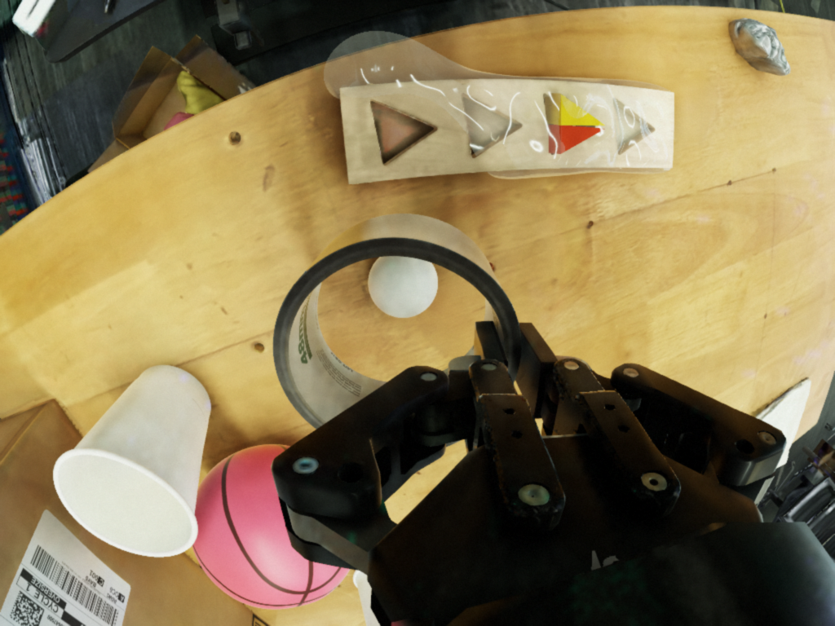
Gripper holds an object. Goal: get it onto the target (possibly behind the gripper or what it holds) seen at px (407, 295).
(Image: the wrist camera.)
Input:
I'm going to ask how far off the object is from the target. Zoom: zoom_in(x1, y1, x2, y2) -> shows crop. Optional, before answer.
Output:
zoom_in(280, 180, 560, 460)
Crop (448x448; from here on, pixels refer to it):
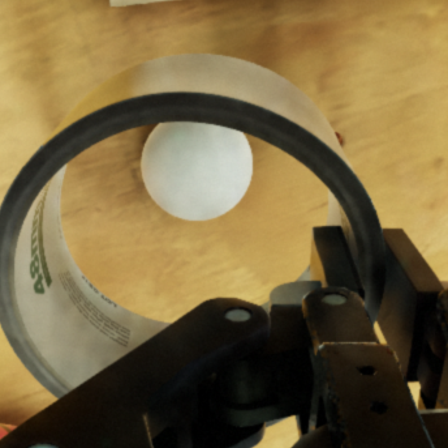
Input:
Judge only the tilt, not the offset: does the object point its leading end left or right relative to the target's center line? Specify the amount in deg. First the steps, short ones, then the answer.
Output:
Leading end at (190, 207)
30 mm back along its center line: (183, 252)
If it were straight, that would be at (205, 256)
The difference has a component of 19.3 px left
At about 4.03 px/mm, that's 19.3 / 4.03 = 4.8 mm
Its tail end leans asin(4.8 / 30) = 9° that way, so its leading end points right
Answer: right, 9°
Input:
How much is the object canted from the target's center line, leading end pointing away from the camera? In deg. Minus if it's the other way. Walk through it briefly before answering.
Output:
Leading end at (190, 207)
30 mm back along its center line: (183, 252)
If it were straight, that would be at (205, 256)
The difference has a component of 9.7 px toward the camera
At about 3.54 px/mm, that's 9.7 / 3.54 = 2.7 mm
Its tail end leans asin(2.7 / 30) = 5° that way, so its leading end points away from the camera
Answer: 5
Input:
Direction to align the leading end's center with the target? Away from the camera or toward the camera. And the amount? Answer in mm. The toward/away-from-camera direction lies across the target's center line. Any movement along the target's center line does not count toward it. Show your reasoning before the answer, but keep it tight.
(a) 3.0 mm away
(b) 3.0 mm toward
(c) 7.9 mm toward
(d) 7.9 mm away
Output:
Leading end at (190, 207), target at (204, 185)
Gap along the axis ≈ 29.4 mm
Pushed straight on, it lands at (179, 170)
Its miss has a component of 22.1 px toward the camera
Scale that way ≈ 2.81 px/mm
Offset = 22.1 / 2.81 = 7.9 mm
Answer: d
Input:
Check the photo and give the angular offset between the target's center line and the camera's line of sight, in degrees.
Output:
24°
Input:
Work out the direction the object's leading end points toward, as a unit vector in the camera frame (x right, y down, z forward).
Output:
[0.02, -0.38, 0.92]
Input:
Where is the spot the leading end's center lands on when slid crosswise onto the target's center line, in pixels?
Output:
(219, 223)
